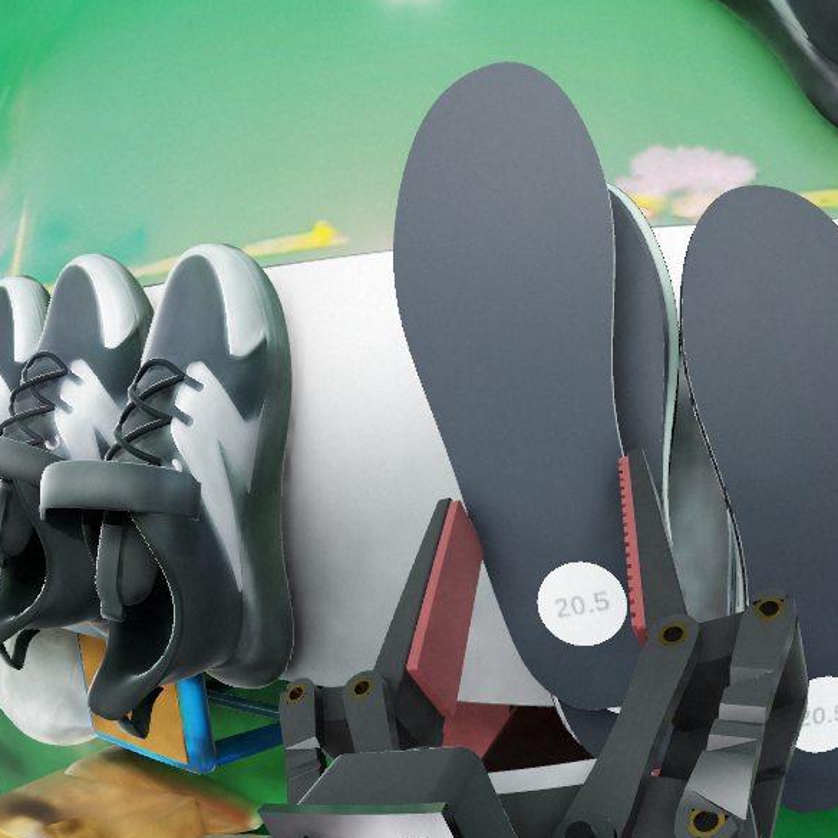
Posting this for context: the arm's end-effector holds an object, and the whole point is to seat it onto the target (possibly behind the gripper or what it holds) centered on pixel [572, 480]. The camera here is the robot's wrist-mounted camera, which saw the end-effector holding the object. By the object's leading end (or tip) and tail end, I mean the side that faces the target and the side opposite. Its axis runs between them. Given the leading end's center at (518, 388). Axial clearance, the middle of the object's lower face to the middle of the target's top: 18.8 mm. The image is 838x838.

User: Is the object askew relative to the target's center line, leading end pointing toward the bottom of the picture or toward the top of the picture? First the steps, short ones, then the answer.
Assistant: Leading end at (518, 388)
10 mm back along its center line: (511, 388)
If it were straight, that would be at (511, 385)
The difference has a component of 3.5 px toward the bottom of the picture
At about 3.22 px/mm, that's 3.5 / 3.22 = 1.1 mm
Its tail end leans asin(1.1 / 10) = 6° that way, so its leading end points toward the top of the picture
Final answer: Up
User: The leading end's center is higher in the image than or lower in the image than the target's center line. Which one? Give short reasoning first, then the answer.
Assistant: Leading end at (518, 388), target at (572, 480)
Gap along the axis ≈ 18.8 mm
Pushed straight on, it lands at (531, 392)
Its miss has a component of 87.3 px toward the top of the picture
Scale that way ≈ 2.86 px/mm
Offset = 87.3 / 2.86 = 30.5 mm
Final answer: Higher
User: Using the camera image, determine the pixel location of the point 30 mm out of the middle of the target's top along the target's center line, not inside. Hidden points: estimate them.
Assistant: (557, 485)
